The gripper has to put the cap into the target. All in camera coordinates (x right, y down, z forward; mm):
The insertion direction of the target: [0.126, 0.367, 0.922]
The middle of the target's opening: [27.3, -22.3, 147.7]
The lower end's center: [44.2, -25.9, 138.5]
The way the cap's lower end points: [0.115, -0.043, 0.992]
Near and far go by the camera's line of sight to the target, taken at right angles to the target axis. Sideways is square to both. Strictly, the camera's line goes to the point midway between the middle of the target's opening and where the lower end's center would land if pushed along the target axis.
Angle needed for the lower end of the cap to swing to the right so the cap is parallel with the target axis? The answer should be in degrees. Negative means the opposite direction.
6
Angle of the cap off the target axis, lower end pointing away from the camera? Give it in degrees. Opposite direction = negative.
23
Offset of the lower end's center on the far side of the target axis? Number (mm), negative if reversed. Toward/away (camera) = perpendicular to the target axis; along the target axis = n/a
5
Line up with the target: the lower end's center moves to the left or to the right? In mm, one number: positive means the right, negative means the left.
-17
